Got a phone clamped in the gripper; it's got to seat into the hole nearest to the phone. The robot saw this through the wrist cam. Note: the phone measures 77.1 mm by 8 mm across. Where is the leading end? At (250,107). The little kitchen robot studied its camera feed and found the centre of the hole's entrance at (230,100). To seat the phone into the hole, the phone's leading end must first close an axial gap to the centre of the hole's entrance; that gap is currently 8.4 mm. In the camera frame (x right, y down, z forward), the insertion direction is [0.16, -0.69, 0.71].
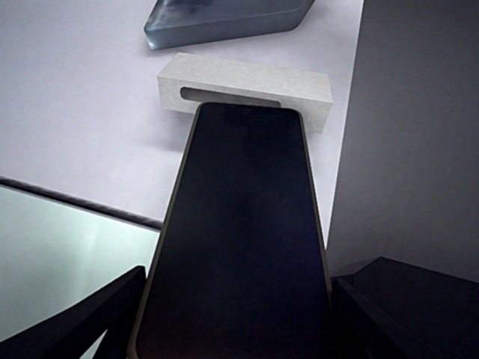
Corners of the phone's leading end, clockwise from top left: (205,100), (295,107), (293,115), (205,107)
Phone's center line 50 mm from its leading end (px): (247,152)
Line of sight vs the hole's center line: 30 degrees
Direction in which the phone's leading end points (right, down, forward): [0.06, -0.74, 0.67]
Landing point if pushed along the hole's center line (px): (251,102)
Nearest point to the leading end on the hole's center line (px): (227,105)

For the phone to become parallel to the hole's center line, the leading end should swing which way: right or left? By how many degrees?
Right, 7 degrees

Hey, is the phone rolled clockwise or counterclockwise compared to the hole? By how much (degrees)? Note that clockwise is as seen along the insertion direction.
Counterclockwise, 1 degree

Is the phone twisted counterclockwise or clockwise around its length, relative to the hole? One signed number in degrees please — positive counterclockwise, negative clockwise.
+1

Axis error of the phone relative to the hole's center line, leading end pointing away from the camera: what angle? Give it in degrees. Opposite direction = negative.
-2

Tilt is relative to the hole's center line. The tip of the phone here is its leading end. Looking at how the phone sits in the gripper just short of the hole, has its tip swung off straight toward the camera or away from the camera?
Its tip has swung 2° toward the camera.

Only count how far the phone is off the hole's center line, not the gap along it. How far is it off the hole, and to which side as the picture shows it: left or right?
16.2 mm to the right
